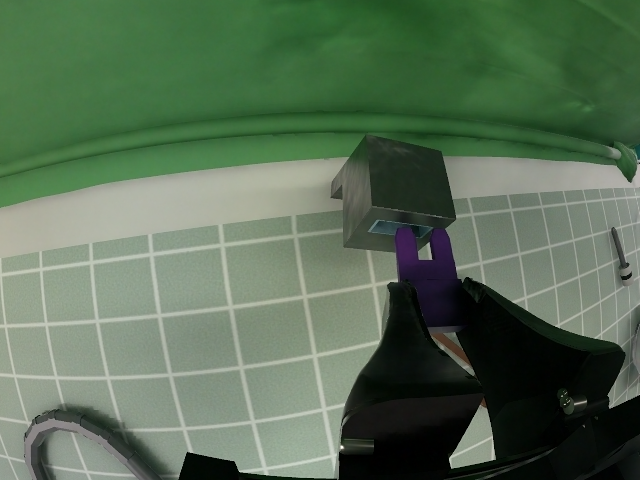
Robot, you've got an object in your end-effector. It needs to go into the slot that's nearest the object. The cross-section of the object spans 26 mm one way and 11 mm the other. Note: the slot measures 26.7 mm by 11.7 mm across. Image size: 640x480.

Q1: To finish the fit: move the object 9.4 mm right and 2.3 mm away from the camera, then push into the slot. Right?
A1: No. That move goes the wrong way. Tilt the object's rear end 6 degrees away from the camera, pivoting on its leading end. Twist it 12 degrees clockwise, as seen from its rear end. Move the object 9.4 mm left and 2.3 mm away from the camera. Then push it straight in.
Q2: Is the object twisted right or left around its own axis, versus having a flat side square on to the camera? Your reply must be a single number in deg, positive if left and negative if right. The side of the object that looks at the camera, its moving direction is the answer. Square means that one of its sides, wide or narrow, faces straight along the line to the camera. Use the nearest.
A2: -20
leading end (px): [421, 229]
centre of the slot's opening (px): [400, 229]
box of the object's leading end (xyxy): [395, 226, 446, 232]
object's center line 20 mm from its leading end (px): [427, 269]
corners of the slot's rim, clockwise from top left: [379, 220], [431, 227], [419, 237], [370, 231]
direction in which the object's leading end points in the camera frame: [0.03, -0.86, 0.51]
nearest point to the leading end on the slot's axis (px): [401, 233]
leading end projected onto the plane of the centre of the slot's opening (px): [420, 225]
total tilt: 6 degrees
